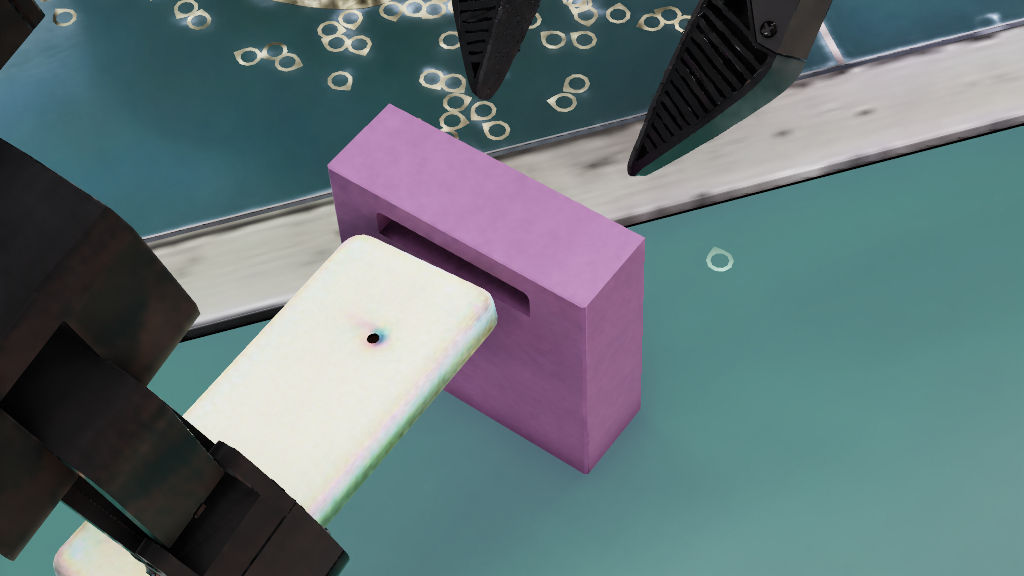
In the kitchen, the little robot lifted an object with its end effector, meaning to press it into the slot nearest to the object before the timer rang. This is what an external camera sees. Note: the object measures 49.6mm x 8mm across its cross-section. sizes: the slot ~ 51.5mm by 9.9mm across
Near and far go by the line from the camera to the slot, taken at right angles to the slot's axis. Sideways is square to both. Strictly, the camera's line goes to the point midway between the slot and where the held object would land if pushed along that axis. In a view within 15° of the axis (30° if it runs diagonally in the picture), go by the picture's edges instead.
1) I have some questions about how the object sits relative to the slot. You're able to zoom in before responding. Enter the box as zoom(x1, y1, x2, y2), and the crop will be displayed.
zoom(140, 40, 660, 560)
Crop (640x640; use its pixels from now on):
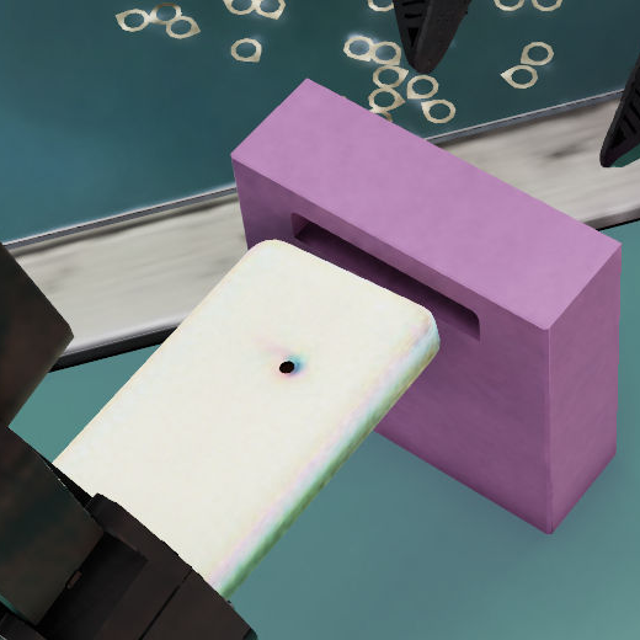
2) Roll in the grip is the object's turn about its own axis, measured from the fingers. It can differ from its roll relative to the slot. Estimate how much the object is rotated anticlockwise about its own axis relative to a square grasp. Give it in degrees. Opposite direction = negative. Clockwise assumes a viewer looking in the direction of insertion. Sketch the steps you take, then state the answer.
Across its leading end, its midline runs from (275, 244) to (440, 321)
Square in the fingers, that would run from (273, 235) to (441, 329)
So it's rolled about 7° anticlockwise
Answer: 7
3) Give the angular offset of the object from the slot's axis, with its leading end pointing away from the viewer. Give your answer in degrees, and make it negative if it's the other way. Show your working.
If it were straight, the object would be seen about 63° from end-on
It's seen about 65° from end-on
Its tail end leans 65 - 63 = 2° away from the viewer, so its leading end points toward the viewer
Answer: -2
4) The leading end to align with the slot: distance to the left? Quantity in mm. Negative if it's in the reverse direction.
-3.4
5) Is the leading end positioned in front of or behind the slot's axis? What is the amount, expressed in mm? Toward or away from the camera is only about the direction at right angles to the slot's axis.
in front, 6.4 mm
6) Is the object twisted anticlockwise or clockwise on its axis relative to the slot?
anticlockwise
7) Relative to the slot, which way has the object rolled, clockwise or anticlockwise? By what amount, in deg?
anticlockwise, 7°
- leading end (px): (356, 281)
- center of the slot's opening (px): (384, 274)
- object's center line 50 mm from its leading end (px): (210, 446)
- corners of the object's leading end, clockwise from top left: (271, 232), (437, 309), (443, 333), (279, 255)
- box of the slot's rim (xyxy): [289, 209, 480, 341]
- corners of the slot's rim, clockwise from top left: (289, 209), (478, 314), (480, 341), (294, 237)
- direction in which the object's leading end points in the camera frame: [0.58, -0.68, 0.45]
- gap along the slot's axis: 9.1 mm
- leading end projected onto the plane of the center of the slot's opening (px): (381, 254)
